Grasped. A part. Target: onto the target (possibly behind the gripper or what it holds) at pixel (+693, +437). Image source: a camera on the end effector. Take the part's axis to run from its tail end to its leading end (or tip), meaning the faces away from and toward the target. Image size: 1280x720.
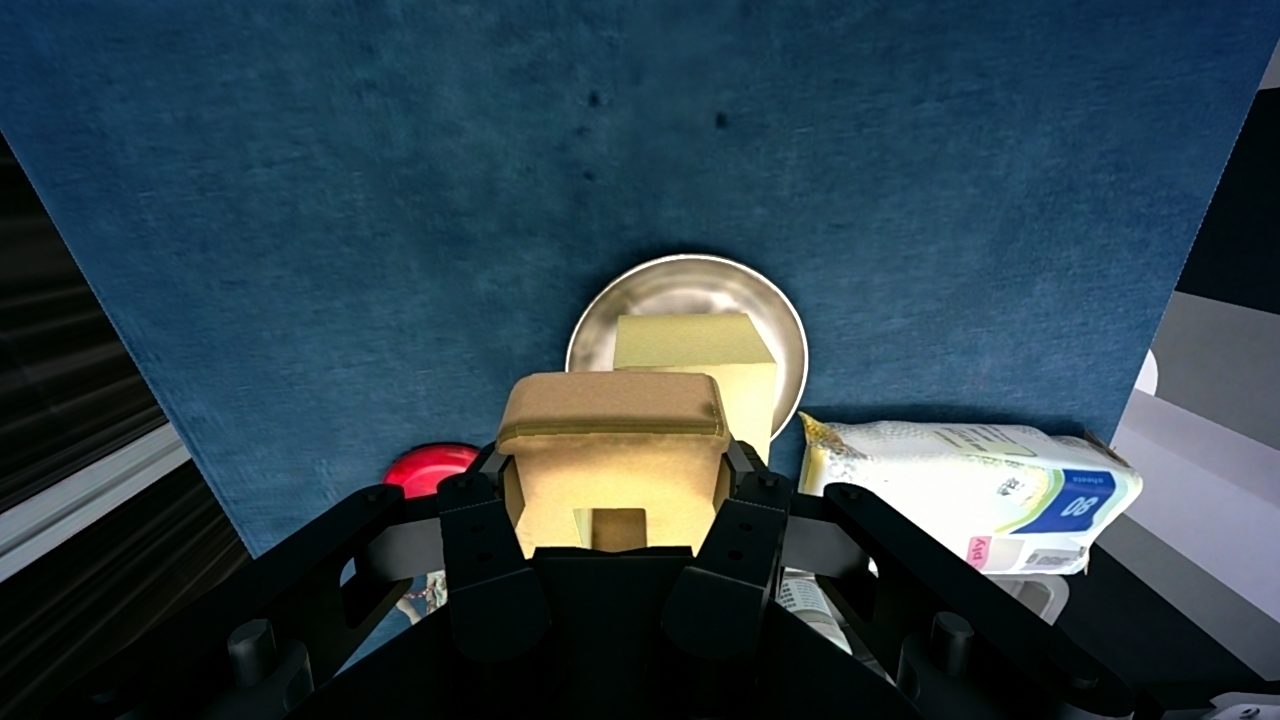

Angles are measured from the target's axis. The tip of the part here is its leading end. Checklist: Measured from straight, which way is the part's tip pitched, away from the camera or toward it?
The tip is pitched 12.9° toward the camera.
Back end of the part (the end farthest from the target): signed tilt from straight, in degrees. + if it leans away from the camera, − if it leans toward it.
12.9°
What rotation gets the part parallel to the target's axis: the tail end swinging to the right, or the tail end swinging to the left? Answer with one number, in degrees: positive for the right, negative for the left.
+1.2
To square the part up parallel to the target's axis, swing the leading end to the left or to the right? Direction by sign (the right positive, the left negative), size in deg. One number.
-1.2
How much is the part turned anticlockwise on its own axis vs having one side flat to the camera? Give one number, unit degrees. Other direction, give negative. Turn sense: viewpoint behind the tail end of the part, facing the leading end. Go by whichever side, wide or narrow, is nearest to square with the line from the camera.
+1.8
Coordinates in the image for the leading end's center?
(616, 471)
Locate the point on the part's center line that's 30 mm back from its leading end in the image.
(615, 539)
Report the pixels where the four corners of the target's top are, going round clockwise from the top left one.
(613, 367), (783, 367), (762, 498), (614, 499)
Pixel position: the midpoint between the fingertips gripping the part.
(620, 454)
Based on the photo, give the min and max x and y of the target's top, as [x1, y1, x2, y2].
[613, 367, 783, 499]
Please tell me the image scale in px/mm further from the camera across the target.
1.9
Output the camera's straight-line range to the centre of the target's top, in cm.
20.3 cm
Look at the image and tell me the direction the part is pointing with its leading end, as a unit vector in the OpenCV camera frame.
[-0.02, -0.60, 0.80]
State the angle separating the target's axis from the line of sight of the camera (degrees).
34.6°
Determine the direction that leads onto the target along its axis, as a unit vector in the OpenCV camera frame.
[-0.02, -0.40, 0.92]
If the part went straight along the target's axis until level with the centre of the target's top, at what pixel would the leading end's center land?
(618, 443)
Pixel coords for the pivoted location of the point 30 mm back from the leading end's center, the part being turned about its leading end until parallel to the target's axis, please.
(614, 527)
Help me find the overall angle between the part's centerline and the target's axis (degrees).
13.0°
